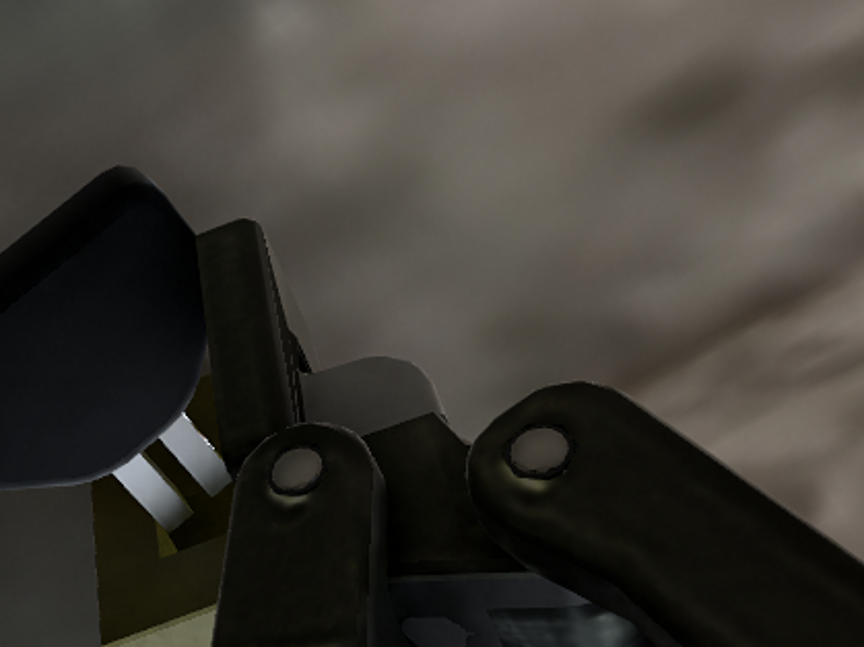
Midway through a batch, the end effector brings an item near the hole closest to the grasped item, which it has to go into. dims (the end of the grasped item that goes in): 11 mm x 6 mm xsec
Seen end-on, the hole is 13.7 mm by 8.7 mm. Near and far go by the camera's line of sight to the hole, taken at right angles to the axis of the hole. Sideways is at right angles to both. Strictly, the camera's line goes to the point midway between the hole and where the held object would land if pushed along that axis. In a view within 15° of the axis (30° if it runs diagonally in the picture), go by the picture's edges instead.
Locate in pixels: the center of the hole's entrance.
(206, 515)

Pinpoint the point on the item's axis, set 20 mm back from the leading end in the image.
(107, 395)

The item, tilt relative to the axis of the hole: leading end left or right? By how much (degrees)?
11° right

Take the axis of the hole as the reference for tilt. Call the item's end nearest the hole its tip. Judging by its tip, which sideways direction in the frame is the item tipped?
Right

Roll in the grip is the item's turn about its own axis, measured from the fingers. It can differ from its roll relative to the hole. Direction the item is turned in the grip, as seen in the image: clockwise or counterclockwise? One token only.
counterclockwise

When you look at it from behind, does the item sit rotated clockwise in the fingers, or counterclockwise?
counterclockwise

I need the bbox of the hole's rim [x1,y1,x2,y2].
[154, 473, 261, 558]

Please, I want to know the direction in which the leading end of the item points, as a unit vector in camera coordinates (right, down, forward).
[0.51, 0.70, 0.50]

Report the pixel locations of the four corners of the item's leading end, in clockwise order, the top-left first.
(153, 508), (218, 453), (236, 477), (169, 533)

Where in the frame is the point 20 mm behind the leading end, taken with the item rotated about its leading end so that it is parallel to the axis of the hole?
(135, 382)

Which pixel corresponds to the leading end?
(194, 493)

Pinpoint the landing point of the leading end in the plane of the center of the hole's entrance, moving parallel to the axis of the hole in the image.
(201, 506)

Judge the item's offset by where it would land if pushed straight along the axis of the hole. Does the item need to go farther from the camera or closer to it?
Closer to the camera, by 1.9 mm.

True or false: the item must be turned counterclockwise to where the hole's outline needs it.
False

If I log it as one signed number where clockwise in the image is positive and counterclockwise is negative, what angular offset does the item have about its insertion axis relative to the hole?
-17°

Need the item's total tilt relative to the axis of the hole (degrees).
11
